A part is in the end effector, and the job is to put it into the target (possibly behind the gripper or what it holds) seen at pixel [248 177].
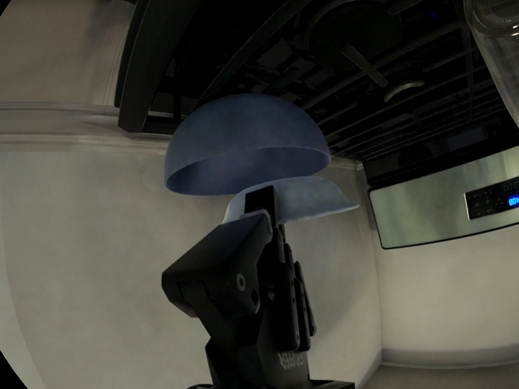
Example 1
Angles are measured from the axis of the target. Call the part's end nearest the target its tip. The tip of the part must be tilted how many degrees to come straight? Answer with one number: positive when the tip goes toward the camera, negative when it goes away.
-2°

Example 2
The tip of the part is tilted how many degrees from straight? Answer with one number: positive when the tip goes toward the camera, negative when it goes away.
+2°

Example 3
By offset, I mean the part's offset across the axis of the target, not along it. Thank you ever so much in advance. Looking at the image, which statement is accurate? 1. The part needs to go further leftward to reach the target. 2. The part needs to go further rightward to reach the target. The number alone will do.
1

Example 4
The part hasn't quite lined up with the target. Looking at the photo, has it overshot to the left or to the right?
It has overshot to the right.
